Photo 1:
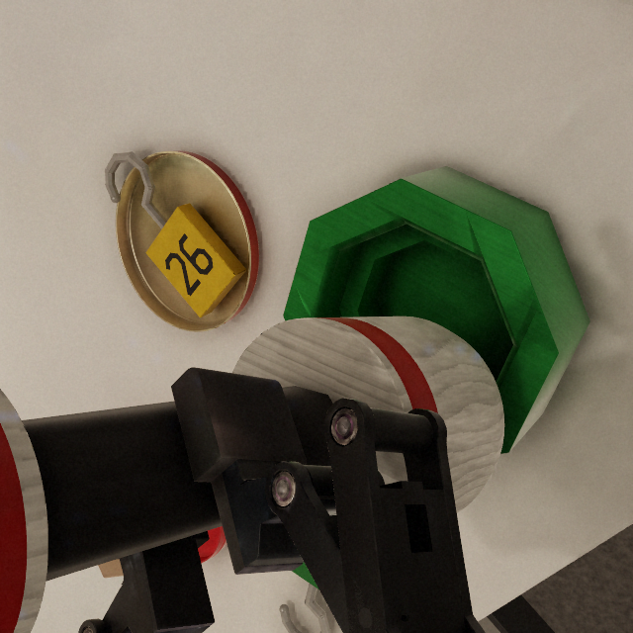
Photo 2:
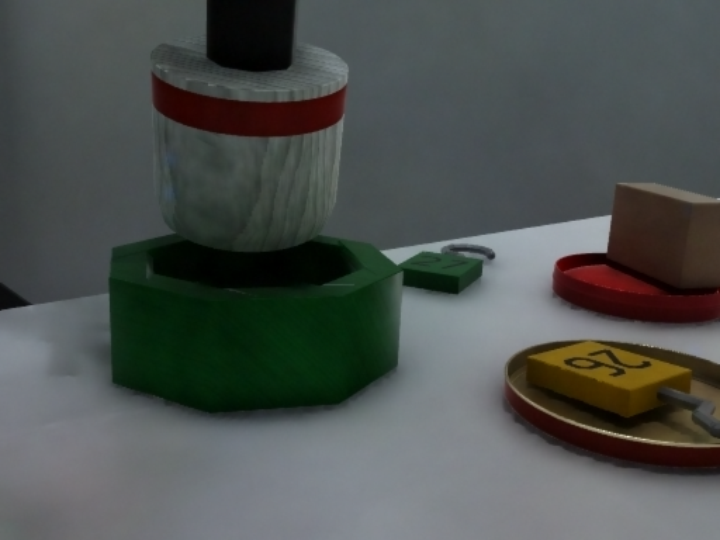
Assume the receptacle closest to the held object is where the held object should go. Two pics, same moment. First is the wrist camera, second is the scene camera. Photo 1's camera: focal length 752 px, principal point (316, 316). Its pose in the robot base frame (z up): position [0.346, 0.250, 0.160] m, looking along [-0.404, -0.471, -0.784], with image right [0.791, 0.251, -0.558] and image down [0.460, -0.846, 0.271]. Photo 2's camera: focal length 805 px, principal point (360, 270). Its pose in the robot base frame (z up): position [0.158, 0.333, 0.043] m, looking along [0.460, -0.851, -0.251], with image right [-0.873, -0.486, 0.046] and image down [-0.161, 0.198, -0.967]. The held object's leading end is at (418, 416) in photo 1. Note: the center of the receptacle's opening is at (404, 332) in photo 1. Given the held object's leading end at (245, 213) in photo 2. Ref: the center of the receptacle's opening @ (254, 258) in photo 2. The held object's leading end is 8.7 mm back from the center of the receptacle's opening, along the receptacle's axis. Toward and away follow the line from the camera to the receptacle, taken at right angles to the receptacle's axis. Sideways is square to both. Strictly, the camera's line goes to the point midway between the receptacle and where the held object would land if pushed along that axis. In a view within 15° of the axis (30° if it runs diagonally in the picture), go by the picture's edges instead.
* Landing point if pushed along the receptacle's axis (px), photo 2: (245, 241)
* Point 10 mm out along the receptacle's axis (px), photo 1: (386, 343)
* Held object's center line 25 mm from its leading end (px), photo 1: (362, 428)
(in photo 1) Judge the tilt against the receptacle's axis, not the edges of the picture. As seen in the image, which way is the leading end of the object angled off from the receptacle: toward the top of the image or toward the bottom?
bottom
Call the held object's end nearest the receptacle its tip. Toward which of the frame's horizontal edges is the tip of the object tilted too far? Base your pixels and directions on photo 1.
Toward the bottom edge
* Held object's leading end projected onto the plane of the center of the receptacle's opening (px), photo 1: (432, 404)
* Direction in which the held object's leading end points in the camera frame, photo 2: [-0.10, 0.86, 0.49]
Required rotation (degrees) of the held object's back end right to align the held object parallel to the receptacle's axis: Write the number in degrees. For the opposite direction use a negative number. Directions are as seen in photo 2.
-1
